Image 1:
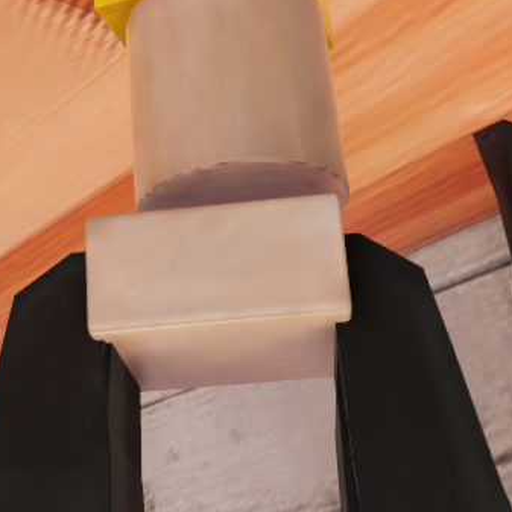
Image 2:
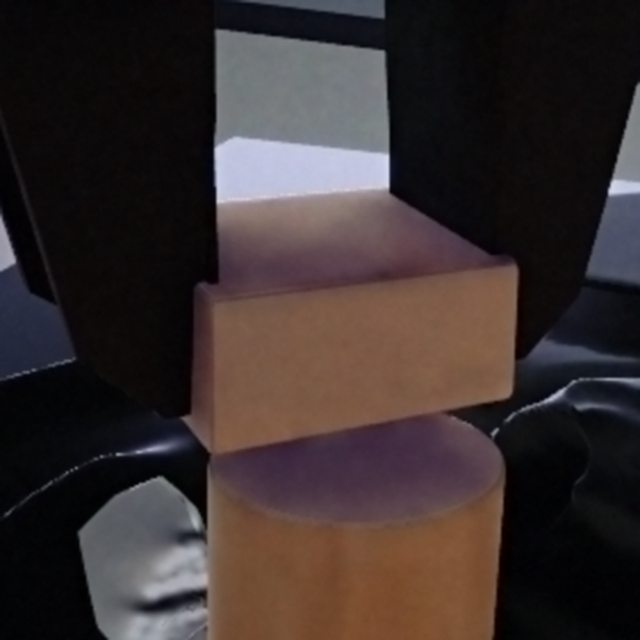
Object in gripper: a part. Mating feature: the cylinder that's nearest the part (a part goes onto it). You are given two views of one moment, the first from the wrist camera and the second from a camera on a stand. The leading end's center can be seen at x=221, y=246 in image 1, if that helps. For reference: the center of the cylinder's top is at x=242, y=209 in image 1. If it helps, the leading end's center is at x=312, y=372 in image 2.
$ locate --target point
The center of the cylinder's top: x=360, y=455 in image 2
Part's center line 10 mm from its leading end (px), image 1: x=226, y=321
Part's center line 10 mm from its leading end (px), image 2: x=312, y=278
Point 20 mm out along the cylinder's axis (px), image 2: x=368, y=264
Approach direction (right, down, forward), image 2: [-0.10, 0.95, 0.30]
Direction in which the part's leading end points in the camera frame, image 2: [-0.08, 0.94, 0.32]
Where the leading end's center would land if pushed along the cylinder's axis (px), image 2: x=310, y=438
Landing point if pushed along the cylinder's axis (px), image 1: x=216, y=195
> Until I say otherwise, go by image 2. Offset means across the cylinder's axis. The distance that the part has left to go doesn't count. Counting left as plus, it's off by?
5.0 mm
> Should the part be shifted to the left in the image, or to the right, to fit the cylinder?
It should be shifted to the right.
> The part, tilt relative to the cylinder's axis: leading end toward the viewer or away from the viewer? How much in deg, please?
1° away
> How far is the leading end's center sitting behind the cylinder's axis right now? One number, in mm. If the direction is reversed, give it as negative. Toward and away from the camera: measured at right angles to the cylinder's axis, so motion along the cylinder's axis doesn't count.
3.9
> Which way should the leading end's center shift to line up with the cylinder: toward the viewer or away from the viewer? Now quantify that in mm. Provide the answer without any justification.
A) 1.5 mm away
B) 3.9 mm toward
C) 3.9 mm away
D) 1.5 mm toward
B
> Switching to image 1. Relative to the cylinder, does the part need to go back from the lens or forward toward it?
Back from the lens, 5.4 mm.
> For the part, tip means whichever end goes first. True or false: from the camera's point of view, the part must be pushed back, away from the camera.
True
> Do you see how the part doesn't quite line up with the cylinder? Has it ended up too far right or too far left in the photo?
It's ended up too far left.
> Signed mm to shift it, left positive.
-3.3 mm
